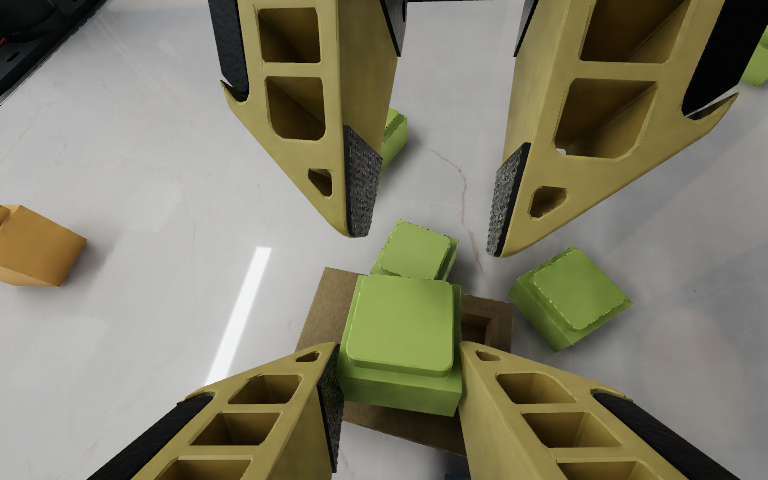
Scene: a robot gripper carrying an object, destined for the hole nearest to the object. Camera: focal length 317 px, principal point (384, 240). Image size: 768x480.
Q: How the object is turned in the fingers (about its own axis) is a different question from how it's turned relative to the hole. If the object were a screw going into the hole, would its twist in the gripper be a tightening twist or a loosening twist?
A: It would be a tightening twist of 8 degrees.
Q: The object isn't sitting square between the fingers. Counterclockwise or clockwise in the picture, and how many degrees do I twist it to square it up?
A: Counterclockwise, 8°
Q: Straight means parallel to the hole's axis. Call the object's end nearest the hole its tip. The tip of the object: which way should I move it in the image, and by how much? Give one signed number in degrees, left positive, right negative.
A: -4°
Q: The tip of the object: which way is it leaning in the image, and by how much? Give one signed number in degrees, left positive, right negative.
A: 4°
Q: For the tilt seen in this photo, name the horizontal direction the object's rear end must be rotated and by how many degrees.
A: Left, 4°
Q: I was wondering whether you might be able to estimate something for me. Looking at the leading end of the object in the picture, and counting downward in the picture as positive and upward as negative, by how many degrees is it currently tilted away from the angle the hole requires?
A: +16°
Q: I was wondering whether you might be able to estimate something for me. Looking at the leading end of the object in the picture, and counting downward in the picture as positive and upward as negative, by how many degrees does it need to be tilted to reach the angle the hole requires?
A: -16°
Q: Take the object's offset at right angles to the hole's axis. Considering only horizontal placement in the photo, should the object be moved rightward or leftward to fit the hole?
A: It should be moved rightward.
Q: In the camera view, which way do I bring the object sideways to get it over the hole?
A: To the right
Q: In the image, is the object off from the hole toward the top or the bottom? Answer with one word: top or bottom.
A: bottom
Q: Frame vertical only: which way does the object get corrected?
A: Toward the top
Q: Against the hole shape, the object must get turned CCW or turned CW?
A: CW
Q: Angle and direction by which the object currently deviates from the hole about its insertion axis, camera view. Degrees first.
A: 7° counterclockwise
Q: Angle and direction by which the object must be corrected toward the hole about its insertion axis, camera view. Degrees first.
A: 7° clockwise
